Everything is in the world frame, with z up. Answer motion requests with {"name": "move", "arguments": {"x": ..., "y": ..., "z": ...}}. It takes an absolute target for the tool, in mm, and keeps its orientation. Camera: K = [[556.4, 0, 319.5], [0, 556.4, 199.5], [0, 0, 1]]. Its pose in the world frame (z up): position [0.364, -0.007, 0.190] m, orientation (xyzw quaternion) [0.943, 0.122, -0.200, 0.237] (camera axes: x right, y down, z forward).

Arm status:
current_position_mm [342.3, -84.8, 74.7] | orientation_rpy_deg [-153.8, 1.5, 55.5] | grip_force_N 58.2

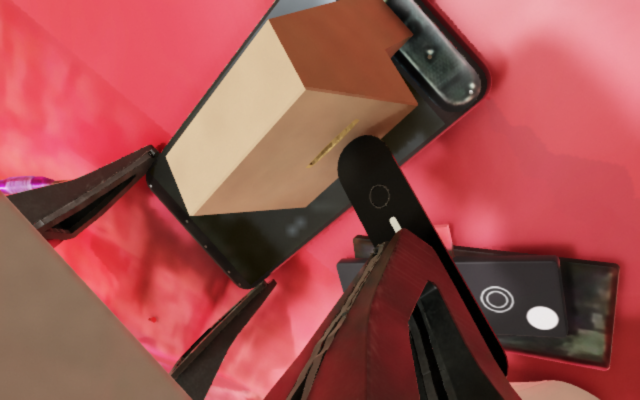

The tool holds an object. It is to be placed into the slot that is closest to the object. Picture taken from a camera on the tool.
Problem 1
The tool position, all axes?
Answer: [342.3, -84.8, 74.7]
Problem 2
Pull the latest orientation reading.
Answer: [-153.8, 1.5, 55.5]
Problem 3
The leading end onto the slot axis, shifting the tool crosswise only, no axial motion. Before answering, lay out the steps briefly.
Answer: Now at [342.3, -84.8, 74.7]
Move by [-3.2, -0.6, 5.0]
x: 342.3 - 3.2 = 339.1
y: -84.8 - 0.6 = -85.4
z: 74.7 + 5.0 = 79.7
Final answer: {"name": "move", "arguments": {"x": 339.1, "y": -85.4, "z": 79.7}}
